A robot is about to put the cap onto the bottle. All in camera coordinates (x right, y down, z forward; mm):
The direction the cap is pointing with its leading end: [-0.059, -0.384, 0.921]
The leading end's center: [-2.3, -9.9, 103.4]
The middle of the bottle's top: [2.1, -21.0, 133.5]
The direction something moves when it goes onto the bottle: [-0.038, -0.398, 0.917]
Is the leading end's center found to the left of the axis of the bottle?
Yes
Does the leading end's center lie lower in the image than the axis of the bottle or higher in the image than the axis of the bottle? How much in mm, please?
2 mm higher
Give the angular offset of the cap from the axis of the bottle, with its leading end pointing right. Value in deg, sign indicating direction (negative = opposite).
-1
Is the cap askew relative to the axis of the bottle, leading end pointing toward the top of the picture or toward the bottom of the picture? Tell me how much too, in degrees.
1 degree down
